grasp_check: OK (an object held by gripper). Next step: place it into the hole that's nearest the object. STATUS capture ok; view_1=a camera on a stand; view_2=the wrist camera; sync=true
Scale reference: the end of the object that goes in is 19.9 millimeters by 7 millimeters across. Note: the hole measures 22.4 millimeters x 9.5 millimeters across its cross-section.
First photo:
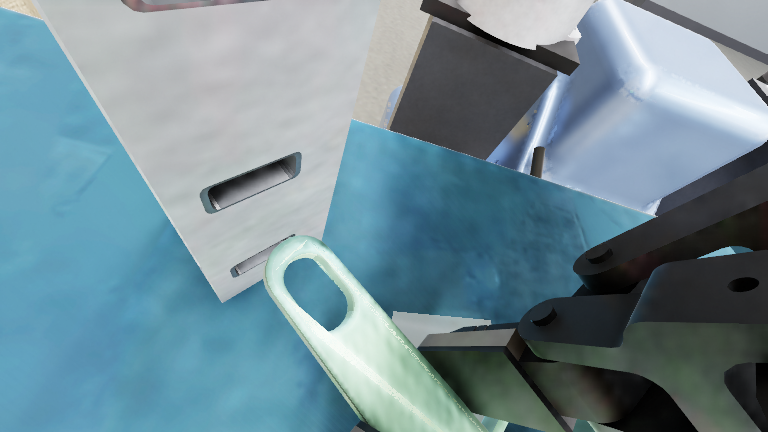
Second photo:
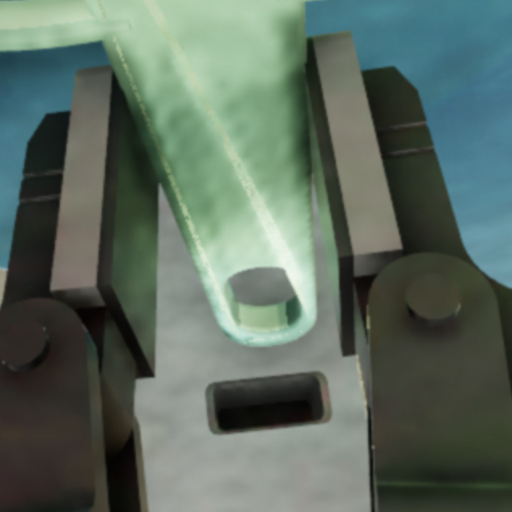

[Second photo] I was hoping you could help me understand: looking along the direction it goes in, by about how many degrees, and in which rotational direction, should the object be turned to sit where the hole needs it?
2° counterclockwise
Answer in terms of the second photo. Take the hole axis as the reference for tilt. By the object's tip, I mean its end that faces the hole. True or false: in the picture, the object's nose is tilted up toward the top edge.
False
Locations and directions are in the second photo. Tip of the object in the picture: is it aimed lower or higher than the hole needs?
lower
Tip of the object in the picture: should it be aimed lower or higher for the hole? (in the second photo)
higher
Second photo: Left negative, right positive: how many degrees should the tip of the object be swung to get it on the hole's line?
-6°
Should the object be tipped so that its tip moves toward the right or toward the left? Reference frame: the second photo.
Its tip should move toward the left.
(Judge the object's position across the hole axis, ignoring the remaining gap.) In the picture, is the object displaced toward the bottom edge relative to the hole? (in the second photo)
No
